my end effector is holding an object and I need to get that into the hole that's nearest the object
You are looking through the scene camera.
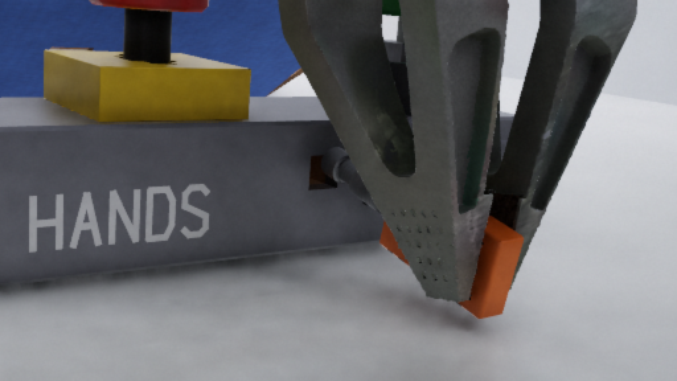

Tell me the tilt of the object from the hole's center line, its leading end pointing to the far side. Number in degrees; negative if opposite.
-5
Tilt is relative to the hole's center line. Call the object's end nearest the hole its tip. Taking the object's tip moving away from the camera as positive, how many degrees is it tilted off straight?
-5°
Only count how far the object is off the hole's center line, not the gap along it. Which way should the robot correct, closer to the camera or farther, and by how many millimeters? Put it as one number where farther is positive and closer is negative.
+2 mm
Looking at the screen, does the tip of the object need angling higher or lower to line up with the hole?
Lower
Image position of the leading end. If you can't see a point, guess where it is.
[332, 160]
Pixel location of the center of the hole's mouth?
[324, 172]
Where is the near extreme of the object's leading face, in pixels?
[321, 156]
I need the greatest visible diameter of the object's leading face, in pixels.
30 px
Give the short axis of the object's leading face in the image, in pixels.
22 px
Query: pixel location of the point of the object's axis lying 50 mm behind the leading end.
[454, 246]
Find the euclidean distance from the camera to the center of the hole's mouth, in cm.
25.2 cm
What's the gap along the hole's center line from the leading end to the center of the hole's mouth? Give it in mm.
4 mm
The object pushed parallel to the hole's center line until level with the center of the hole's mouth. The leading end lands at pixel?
[324, 157]
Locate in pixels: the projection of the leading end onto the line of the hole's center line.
[332, 175]
